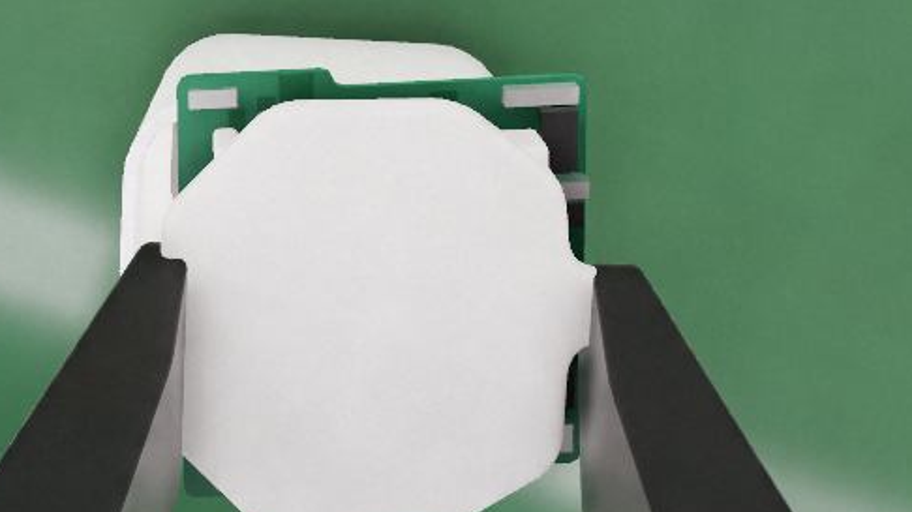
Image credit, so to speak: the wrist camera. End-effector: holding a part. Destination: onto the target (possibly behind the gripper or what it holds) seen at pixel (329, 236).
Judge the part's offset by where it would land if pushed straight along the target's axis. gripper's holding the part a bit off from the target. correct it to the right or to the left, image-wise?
to the left
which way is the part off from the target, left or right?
right
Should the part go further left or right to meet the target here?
left
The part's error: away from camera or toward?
Toward the camera.
